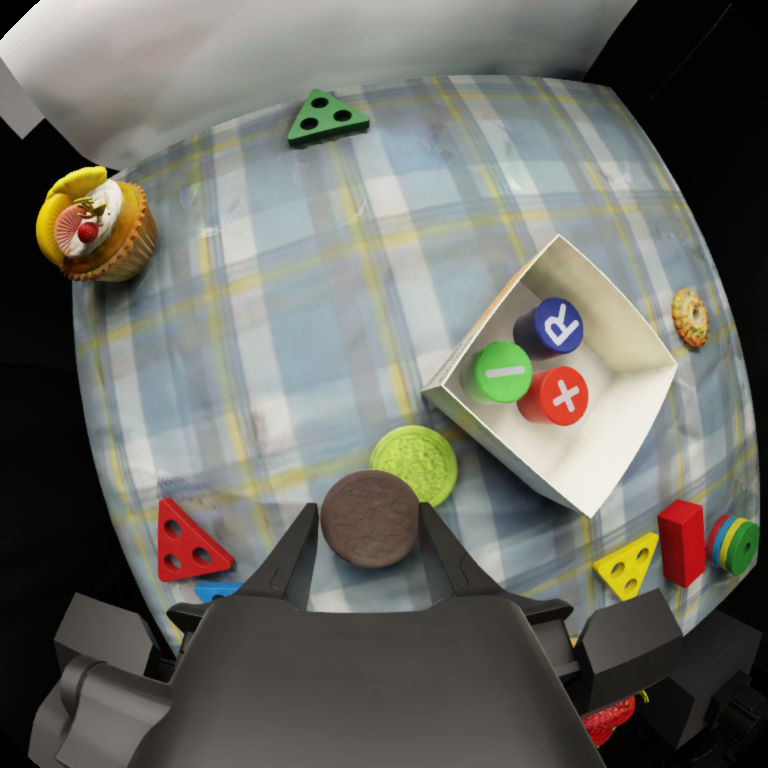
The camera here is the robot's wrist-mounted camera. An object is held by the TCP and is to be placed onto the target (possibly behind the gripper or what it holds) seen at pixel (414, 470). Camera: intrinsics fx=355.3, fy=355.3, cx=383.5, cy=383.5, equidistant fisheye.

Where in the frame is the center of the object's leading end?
(371, 517)
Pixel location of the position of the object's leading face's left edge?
(321, 517)
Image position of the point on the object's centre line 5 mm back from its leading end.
(371, 519)
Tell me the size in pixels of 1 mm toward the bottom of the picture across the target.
2.0
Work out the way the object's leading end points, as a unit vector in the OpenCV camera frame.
[-0.04, 0.20, 0.98]
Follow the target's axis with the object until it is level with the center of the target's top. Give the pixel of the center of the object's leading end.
(371, 507)
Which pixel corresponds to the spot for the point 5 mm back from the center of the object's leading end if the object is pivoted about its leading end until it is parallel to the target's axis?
(371, 521)
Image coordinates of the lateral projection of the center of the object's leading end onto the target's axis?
(419, 477)
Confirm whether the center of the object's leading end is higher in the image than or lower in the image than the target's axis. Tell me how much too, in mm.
18.6 mm lower
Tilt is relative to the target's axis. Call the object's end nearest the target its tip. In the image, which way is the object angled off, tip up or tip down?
Tip down
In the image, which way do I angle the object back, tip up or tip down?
Tip up
